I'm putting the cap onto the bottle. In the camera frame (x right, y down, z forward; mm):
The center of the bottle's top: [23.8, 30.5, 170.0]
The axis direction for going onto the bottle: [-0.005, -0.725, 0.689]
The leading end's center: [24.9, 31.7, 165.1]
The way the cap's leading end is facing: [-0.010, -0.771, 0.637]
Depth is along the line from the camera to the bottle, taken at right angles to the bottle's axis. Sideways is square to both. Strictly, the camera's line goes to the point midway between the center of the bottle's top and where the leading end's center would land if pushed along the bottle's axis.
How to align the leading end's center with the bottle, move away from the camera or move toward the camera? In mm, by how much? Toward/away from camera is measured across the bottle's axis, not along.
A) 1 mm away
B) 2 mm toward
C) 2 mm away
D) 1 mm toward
C
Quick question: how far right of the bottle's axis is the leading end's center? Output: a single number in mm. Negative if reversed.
2
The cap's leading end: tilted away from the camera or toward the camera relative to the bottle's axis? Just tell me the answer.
Toward
